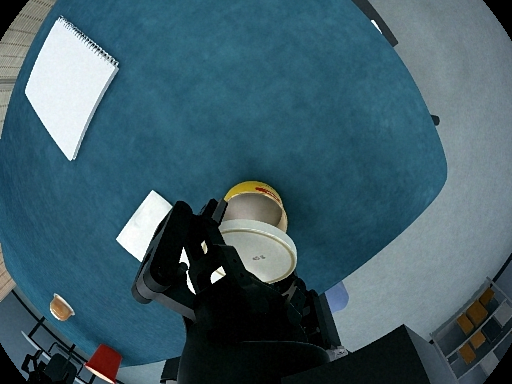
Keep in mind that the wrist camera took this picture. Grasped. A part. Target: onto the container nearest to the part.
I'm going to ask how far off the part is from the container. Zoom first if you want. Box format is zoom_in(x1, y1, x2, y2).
zoom_in(160, 160, 350, 350)
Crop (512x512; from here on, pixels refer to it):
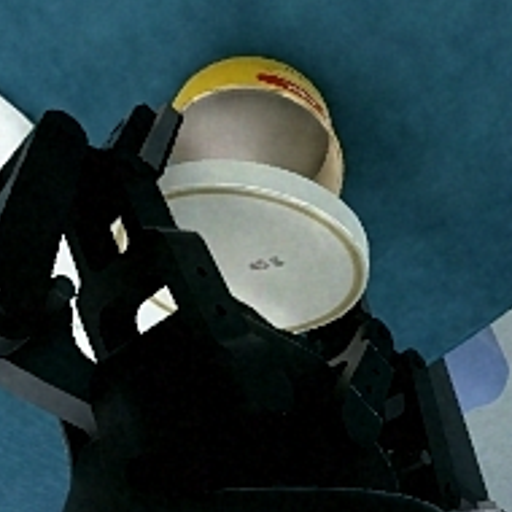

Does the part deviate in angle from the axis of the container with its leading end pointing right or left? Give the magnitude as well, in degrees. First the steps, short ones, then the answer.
Leading end at x=240, y=250
10 mm back along its center line: x=235, y=277
If it were straight, that would be at x=238, y=270
The difference has a component of 2.7 px left
At about 3.52 px/mm, that's 2.7 / 3.52 = 0.8 mm
Its back end leans asin(0.8 / 10) = 5° that way, so its leading end points right
Answer: 5 deg right

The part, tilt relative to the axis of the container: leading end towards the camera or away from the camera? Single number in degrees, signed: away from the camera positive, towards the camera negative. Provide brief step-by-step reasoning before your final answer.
If it were straight, the part would be seen about 36° from end-on
It's seen about 54° from end-on
Its back end leans 54 - 36 = 18° away from the camera, so its leading end points towards the camera
Answer: -18

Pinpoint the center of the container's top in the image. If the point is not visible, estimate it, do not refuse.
x=246, y=176

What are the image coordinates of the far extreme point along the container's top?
x=240, y=254

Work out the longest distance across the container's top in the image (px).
193

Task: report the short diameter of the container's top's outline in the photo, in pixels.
169

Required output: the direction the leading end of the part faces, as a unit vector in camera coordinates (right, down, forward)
[0.11, -0.58, 0.80]

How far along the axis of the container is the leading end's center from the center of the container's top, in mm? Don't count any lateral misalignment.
44.6 mm

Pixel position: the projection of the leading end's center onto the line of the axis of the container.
x=241, y=246

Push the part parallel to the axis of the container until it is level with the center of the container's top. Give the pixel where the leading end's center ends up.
x=245, y=179
